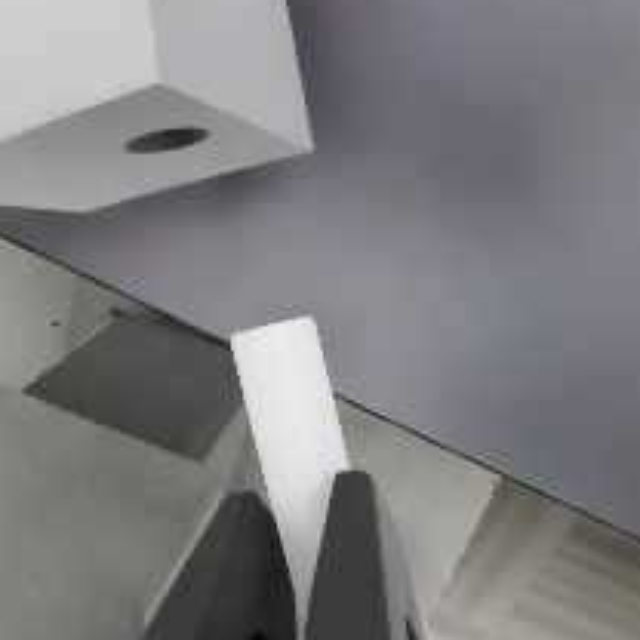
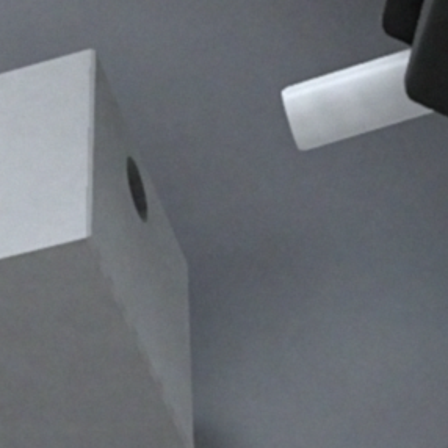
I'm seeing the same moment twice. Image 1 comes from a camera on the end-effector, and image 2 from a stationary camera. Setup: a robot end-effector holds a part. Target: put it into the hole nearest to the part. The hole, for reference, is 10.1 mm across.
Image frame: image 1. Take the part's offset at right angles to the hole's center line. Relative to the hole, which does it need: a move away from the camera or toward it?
away

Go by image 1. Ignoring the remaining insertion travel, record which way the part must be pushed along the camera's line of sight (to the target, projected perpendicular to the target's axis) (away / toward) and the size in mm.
Away, 2.1 mm

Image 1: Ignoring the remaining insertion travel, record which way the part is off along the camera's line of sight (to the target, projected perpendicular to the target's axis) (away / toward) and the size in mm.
Toward, 2.1 mm

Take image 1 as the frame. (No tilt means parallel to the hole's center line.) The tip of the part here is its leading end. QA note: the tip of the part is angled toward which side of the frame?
Left

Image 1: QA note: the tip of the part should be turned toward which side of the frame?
Right

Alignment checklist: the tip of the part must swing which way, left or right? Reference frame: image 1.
right

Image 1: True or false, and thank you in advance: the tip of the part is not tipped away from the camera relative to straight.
False

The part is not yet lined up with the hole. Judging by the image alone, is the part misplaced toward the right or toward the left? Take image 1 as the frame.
Toward the right

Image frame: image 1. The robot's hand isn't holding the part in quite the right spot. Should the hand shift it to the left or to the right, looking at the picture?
It should shift it to the left.
